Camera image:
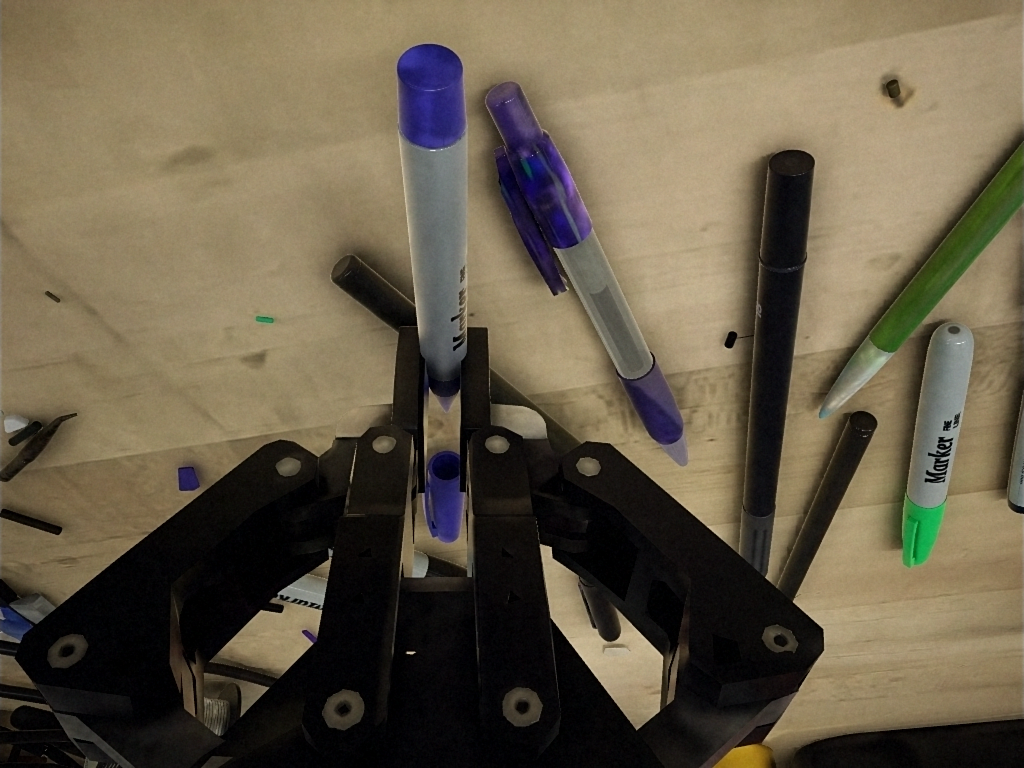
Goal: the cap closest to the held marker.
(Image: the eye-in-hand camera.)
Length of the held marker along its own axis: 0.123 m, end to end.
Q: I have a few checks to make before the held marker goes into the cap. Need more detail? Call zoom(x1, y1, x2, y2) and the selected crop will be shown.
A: zoom(360, 280, 570, 490)
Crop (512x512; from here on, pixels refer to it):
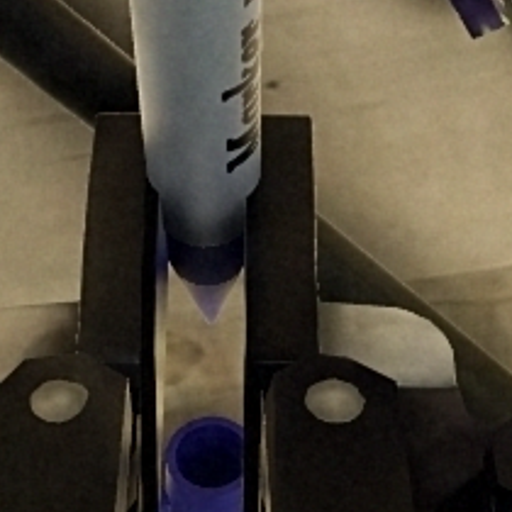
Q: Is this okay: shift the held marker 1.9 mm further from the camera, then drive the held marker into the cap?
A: No. That move goes the wrong way. Swing the held marker's back end 10° further from the camera, pivoting on its leading end. Shift the held marker 1.9 mm nearer to the camera. Then push it straight in.
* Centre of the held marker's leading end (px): (211, 321)
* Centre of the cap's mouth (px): (211, 456)
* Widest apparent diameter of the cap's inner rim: 73 px
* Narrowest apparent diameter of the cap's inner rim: 63 px
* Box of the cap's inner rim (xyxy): [175, 424, 247, 488]
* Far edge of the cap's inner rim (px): (211, 424)
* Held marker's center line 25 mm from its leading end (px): (206, 227)
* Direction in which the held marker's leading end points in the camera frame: [-0.06, 0.42, 0.90]
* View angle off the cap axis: 29°
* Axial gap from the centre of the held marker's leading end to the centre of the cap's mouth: 28.8 mm
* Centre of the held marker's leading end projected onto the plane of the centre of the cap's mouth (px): (213, 443)
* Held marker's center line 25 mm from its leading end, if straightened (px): (209, 191)
